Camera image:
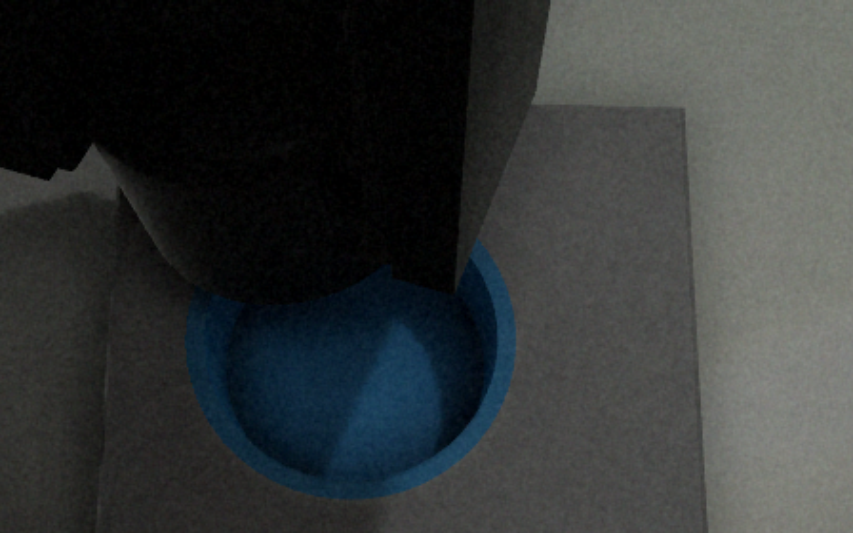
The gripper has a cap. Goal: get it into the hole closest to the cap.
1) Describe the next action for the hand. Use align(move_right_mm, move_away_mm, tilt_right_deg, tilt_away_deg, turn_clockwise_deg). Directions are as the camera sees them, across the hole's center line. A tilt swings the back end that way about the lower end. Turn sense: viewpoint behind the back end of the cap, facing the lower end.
align(4.3, -17.9, 3, -11, 0)

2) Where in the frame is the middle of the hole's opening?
(352, 335)

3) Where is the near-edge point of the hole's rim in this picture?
(381, 477)

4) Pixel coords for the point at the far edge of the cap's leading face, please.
(266, 73)

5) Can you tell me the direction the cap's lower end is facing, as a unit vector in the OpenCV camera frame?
[0.05, 0.33, 0.94]

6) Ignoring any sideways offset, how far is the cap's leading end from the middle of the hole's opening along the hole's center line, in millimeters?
7 mm

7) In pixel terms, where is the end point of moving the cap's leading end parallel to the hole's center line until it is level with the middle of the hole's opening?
(292, 209)

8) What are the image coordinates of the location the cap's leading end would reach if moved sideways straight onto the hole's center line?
(349, 316)
